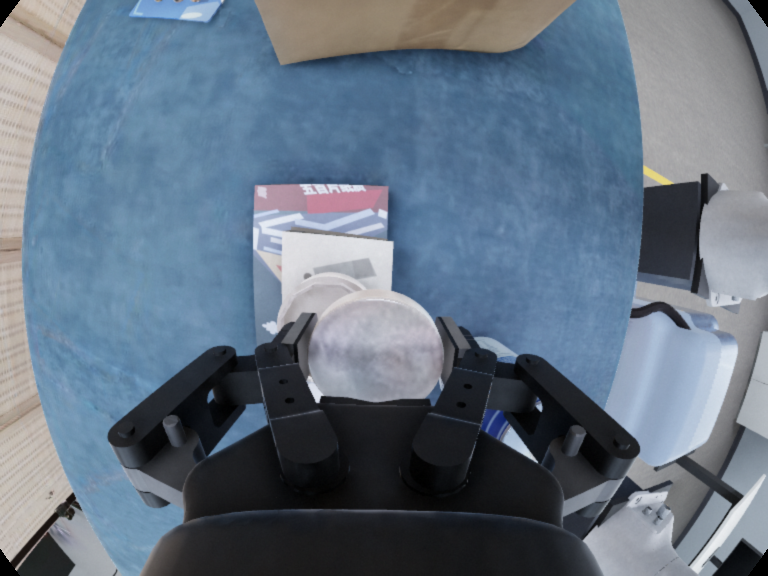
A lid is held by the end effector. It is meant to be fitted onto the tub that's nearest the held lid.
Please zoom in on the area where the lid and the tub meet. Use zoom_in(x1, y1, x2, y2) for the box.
zoom_in(260, 180, 560, 480)
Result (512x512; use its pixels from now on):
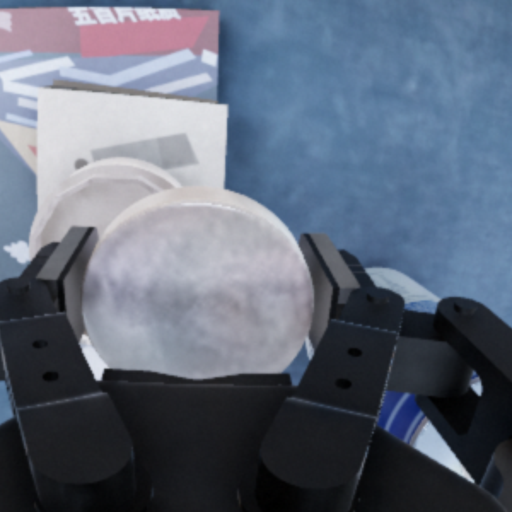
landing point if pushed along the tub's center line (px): (192, 270)
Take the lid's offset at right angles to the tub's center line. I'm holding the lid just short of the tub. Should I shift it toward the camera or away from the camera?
I should shift it toward the camera.
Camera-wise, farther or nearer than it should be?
Farther
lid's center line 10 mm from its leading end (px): (196, 308)
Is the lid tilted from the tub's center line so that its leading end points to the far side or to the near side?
near side
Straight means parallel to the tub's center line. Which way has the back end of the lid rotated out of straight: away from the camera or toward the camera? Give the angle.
Away from the camera, 8°
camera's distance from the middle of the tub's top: 16.3 cm
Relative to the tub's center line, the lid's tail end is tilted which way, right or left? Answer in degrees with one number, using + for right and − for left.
-5
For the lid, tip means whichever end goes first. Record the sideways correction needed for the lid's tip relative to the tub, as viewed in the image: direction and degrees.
Left, 5°
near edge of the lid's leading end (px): (199, 184)
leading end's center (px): (197, 290)
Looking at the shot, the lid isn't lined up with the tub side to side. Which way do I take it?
Left
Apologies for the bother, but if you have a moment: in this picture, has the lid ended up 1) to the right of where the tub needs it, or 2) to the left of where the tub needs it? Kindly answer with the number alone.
1
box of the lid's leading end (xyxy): [88, 185, 306, 378]
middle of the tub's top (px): (114, 263)
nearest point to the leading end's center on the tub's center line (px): (109, 283)
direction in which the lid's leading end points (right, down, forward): [-0.01, -0.28, 0.96]
